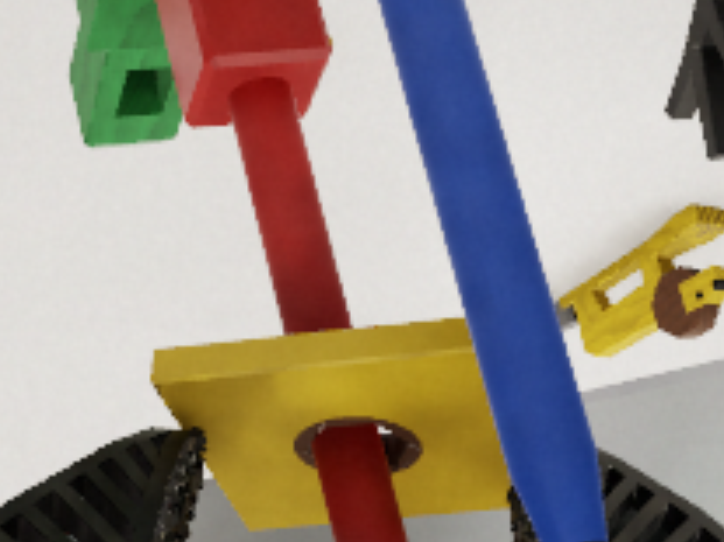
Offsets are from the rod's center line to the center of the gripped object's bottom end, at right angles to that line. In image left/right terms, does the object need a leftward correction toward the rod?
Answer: Yes
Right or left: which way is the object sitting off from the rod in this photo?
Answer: right
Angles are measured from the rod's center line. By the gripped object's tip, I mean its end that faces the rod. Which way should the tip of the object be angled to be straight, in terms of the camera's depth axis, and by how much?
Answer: Toward the camera, 10.7°
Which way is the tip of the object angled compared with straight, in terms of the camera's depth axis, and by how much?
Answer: Away from the camera, 10.7°
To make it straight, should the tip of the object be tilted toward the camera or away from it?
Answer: The tip should be tilted 10.7° toward the camera.
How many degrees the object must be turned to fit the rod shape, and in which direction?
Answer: 26.7° clockwise
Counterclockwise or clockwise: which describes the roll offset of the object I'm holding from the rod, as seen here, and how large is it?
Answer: Counterclockwise, 26.7°.
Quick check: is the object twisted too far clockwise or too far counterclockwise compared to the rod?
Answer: counterclockwise
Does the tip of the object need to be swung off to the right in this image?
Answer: No.
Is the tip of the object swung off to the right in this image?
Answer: Yes.
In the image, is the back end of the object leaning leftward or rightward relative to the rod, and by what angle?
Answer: Leftward, 14.1°
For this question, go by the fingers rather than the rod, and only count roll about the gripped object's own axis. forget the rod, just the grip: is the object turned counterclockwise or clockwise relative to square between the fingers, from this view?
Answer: counterclockwise
